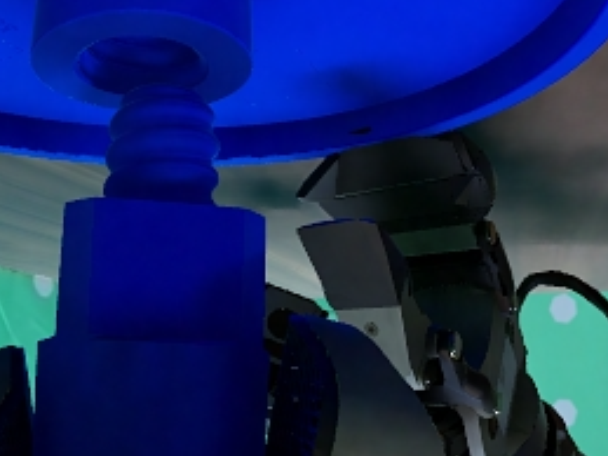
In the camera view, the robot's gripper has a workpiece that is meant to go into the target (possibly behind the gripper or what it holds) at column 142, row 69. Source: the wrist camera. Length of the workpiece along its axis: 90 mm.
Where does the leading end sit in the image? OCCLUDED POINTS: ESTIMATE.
(164, 100)
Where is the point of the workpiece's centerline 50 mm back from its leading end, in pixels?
(152, 351)
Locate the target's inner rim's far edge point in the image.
(142, 96)
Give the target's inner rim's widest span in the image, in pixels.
132 px
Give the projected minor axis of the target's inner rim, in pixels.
59 px
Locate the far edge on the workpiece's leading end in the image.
(163, 117)
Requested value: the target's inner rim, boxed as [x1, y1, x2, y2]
[76, 37, 208, 96]
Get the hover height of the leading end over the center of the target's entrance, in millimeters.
4.5 mm
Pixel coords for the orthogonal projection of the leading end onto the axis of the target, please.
(141, 89)
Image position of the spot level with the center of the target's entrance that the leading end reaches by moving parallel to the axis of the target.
(165, 80)
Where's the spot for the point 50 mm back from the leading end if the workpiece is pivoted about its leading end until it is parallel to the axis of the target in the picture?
(156, 351)
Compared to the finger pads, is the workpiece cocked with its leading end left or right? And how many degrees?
right, 1°
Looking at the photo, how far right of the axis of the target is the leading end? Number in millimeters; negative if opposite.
+4.7
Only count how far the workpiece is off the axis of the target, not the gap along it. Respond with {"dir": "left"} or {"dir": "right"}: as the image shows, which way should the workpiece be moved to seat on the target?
{"dir": "left"}
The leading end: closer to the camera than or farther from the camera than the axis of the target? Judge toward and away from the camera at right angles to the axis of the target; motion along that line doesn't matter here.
farther
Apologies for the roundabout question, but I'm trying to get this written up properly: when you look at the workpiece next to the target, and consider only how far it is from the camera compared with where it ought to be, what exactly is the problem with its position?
It's too far from the camera
